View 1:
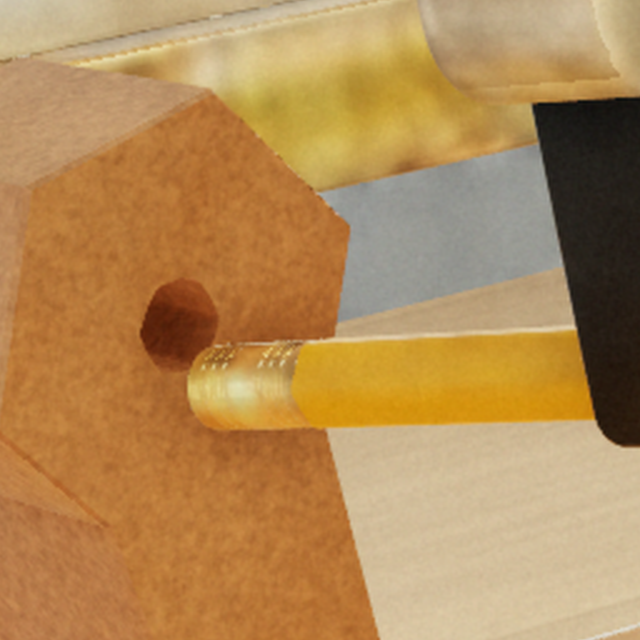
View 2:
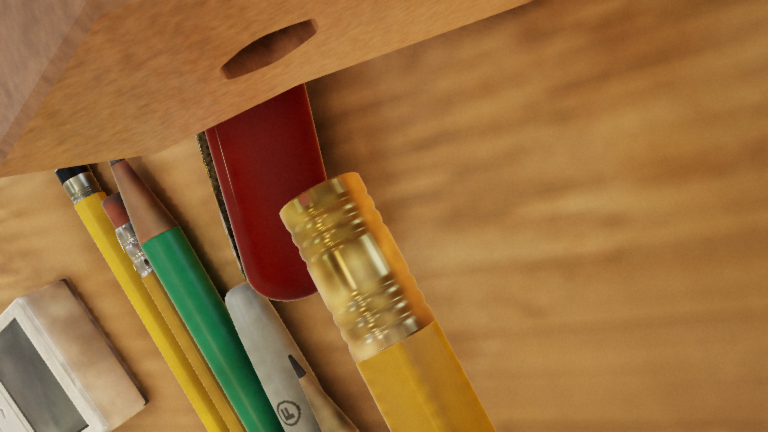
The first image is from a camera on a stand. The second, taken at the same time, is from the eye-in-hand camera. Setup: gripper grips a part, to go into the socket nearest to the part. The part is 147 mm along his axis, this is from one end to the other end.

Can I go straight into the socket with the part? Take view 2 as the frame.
No. Swing the part's tail end 11° further from the camera, pivoting on its leading end. Shift the part 2 mm to the right and 5 mm nearer to the camera. Then slide it straight in.

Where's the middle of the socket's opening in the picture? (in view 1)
(179, 325)

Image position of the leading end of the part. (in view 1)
(219, 385)

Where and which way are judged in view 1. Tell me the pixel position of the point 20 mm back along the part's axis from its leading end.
(380, 379)

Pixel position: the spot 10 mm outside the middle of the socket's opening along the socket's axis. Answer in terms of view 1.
(249, 342)

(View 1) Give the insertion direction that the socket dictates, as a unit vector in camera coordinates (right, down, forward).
[-0.64, -0.18, 0.75]

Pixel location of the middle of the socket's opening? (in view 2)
(269, 50)

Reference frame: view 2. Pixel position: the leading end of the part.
(318, 193)

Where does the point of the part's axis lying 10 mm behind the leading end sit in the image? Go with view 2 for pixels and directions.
(375, 302)

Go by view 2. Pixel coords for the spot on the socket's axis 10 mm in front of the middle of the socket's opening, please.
(335, 169)

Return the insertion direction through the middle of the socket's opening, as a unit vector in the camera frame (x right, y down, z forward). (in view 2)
[-0.48, -0.88, -0.06]

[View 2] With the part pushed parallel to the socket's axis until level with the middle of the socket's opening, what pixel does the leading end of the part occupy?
(252, 75)

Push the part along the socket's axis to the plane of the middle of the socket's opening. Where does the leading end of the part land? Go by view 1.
(143, 366)
